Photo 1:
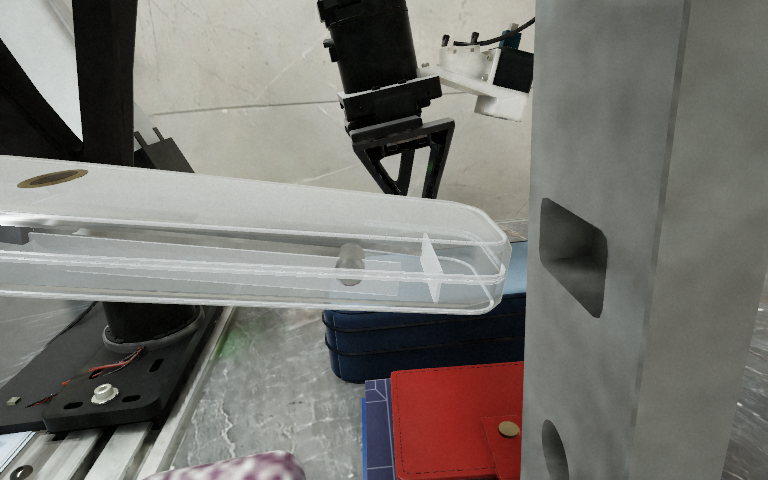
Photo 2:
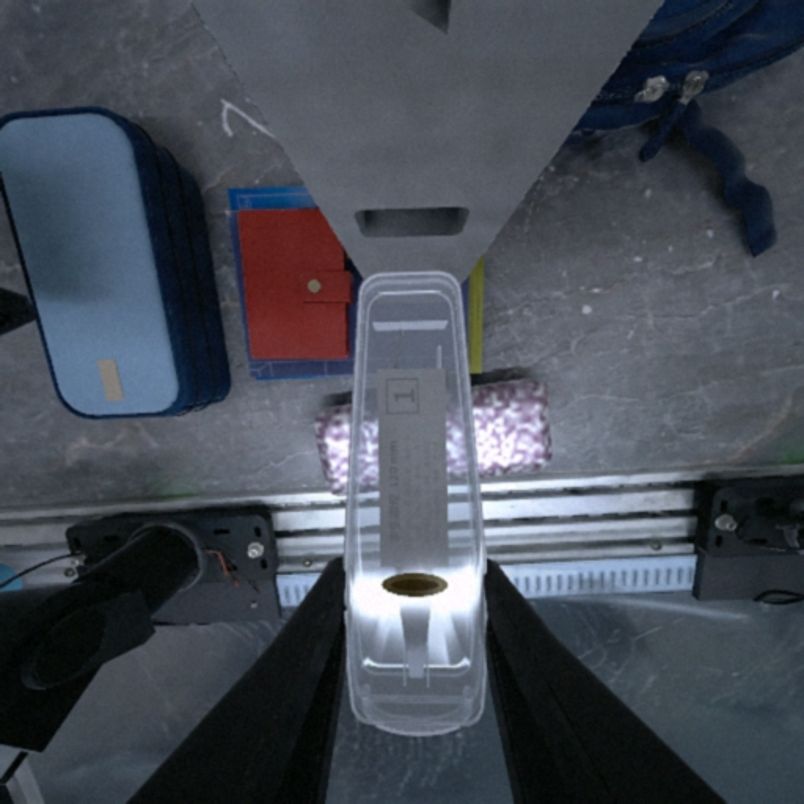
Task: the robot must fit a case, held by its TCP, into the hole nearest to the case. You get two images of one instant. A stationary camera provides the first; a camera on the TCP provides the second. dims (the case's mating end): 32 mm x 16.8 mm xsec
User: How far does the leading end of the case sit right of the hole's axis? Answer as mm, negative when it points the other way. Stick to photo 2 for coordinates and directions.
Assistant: -0.7

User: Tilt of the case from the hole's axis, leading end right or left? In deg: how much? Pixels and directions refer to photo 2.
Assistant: 0.7 degrees left

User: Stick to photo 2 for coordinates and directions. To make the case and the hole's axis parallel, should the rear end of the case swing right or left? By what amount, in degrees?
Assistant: 0.7 degrees left

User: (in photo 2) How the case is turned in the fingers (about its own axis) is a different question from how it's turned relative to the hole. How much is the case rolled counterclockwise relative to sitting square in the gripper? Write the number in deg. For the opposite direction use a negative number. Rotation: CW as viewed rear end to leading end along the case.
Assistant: +0.8

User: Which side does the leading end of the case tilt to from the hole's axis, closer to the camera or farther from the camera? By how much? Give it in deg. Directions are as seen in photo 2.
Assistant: 10.2 degrees farther

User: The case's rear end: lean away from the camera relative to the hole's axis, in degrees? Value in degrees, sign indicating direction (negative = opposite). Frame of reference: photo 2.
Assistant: -10.2
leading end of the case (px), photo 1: (493, 254)
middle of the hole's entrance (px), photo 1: (567, 250)
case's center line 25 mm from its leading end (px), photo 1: (381, 245)
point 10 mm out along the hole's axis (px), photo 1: (522, 254)
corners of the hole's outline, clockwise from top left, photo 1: (541, 193), (609, 235), (601, 324), (538, 261)
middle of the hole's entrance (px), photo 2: (411, 224)
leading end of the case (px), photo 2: (409, 279)
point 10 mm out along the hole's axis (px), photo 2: (411, 258)
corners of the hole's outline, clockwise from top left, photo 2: (351, 210), (472, 206), (460, 235), (363, 238)
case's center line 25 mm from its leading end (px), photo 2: (410, 357)
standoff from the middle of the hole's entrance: 16.2 mm
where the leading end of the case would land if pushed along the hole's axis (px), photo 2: (409, 223)
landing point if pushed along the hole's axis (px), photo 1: (565, 249)

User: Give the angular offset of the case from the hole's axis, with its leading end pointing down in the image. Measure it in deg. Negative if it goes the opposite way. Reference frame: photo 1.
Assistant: +9.2
